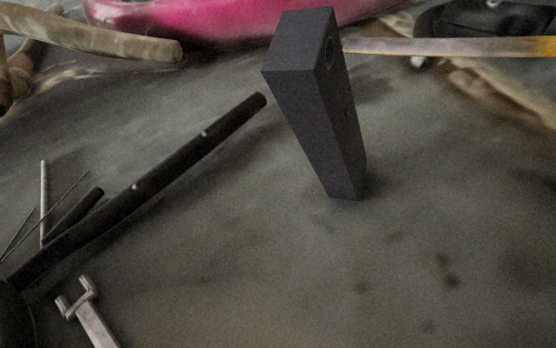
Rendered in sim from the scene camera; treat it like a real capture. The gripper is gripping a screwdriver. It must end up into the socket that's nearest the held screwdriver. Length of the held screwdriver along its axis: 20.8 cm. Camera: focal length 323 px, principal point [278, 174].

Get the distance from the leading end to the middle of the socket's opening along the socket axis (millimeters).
3.8
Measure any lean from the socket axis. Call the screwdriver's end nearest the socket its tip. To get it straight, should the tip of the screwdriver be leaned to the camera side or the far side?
Lean it 10° to the far side.
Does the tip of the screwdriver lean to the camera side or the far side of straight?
It leans to the camera side, by 10°.
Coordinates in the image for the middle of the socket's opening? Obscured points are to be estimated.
[329, 52]
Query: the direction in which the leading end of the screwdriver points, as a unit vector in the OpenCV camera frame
[-0.96, -0.13, 0.24]
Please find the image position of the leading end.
[341, 44]
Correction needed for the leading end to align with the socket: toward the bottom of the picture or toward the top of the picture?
Down
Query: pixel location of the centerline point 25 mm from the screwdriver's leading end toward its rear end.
[432, 48]
